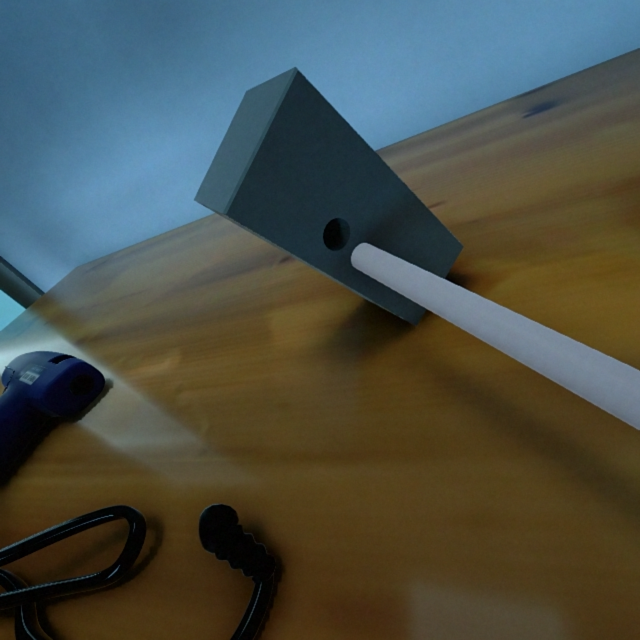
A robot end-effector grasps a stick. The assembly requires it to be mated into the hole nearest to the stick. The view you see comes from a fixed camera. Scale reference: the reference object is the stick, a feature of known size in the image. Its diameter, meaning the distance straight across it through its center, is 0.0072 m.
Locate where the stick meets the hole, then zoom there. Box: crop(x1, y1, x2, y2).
crop(300, 180, 440, 320)
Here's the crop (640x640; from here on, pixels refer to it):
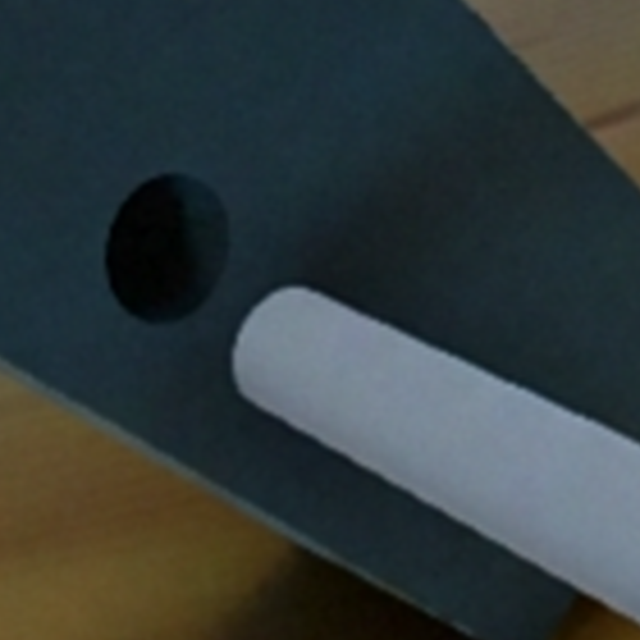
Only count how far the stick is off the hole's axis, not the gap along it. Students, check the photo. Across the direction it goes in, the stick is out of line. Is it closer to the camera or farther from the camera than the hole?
Farther
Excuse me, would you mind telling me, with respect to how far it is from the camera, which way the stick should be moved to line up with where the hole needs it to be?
Nearer the camera
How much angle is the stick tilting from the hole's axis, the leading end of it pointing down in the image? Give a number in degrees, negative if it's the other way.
-5
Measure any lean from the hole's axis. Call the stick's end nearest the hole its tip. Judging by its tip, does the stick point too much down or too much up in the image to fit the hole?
up
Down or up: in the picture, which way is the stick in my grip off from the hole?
down
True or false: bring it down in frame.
False
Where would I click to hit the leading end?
(277, 344)
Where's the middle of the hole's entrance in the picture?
(168, 249)
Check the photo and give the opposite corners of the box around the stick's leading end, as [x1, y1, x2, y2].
[229, 285, 323, 401]
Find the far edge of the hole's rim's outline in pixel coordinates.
(224, 269)
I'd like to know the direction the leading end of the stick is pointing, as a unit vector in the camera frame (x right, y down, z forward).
[-0.54, -0.47, 0.70]
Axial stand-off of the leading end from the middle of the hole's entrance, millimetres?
5.7 mm
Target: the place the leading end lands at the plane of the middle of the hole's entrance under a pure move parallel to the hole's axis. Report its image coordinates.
(221, 323)
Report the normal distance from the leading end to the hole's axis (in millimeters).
6.5 mm
